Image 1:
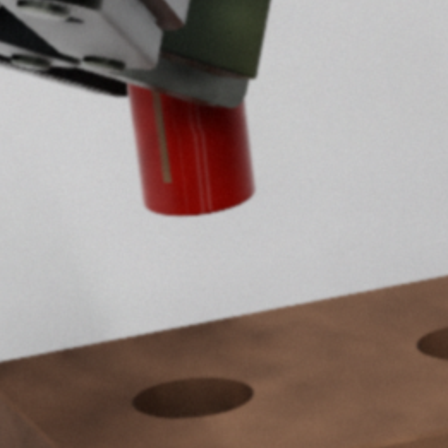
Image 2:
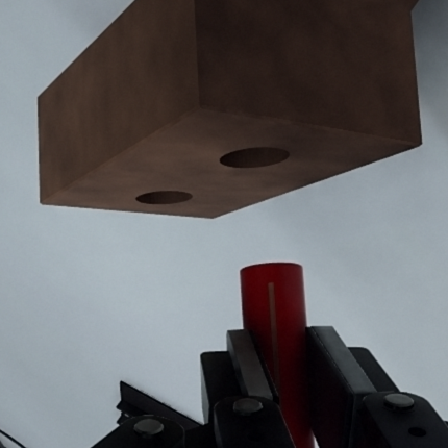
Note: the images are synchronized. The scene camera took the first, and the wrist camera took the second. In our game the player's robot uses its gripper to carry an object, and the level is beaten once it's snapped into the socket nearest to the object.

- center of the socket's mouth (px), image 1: (192, 397)
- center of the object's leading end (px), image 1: (199, 198)
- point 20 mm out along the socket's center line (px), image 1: (179, 257)
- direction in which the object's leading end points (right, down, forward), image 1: [0.17, 0.93, 0.33]
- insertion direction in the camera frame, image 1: [0.12, 0.95, 0.29]
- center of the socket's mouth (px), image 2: (254, 158)
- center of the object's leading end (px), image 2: (270, 268)
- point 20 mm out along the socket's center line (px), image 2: (259, 240)
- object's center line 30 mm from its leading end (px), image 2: (279, 390)
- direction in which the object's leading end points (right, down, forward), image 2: [-0.03, -0.98, 0.17]
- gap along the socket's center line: 25 mm
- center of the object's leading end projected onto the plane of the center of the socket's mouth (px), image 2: (264, 168)
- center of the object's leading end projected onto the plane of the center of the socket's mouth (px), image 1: (215, 371)

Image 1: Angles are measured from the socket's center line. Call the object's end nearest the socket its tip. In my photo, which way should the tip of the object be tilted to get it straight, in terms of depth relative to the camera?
Toward the camera

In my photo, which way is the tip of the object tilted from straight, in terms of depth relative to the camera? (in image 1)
Away from the camera

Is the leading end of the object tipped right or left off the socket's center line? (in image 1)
right

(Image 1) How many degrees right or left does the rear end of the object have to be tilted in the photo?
2° right.

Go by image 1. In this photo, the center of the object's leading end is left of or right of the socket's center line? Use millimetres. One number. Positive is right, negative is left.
4

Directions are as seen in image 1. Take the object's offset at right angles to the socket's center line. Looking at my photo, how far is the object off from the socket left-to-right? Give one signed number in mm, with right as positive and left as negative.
+4 mm

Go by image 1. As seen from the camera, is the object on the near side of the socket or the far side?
far

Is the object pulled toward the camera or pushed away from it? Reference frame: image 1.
pushed

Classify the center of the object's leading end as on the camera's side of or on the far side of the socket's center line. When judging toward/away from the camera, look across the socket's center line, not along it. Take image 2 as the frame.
far side
